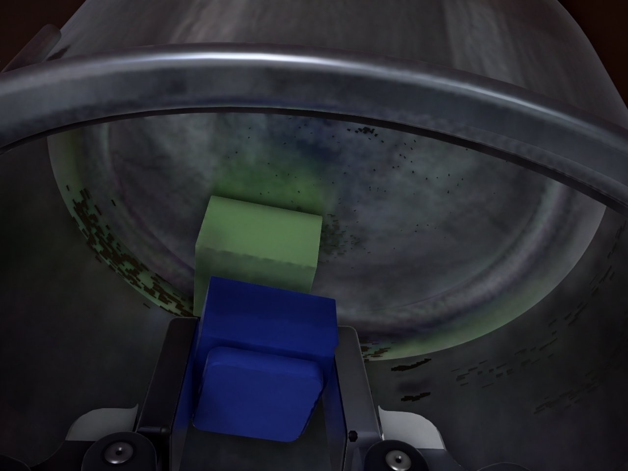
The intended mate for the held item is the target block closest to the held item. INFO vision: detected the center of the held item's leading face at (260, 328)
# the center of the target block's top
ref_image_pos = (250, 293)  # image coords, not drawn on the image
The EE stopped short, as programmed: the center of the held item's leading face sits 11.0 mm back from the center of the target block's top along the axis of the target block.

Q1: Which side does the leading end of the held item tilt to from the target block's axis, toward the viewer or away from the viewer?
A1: away
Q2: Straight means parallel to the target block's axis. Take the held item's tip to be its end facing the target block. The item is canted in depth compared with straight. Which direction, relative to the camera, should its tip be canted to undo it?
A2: Toward the camera
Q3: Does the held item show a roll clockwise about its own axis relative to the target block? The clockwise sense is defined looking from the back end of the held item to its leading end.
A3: yes
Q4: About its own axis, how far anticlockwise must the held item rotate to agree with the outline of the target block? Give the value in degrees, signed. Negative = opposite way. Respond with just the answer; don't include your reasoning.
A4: 6
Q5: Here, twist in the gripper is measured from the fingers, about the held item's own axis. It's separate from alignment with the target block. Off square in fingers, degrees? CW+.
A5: +10°
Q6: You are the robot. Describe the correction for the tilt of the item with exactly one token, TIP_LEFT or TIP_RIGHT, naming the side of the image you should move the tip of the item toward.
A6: TIP_RIGHT
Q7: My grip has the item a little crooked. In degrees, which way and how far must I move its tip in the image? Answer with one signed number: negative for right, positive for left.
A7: -5°
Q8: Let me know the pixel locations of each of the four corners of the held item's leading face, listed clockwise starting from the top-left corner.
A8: (210, 274), (336, 298), (302, 375), (191, 357)
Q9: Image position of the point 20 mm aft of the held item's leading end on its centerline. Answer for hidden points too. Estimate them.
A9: (256, 393)
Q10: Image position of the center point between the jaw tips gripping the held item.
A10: (261, 352)
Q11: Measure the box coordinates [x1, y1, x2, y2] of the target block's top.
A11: [191, 244, 317, 335]
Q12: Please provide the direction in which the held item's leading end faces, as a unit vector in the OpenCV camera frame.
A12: [-0.02, -0.63, 0.78]
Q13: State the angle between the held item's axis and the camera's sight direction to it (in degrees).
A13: 48°
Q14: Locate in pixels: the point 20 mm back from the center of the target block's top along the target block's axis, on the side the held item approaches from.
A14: (237, 355)
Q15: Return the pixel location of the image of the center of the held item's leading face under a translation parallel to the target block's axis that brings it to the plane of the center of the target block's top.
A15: (266, 296)
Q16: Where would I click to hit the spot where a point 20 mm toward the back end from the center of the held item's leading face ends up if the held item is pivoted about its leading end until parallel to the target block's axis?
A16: (247, 398)
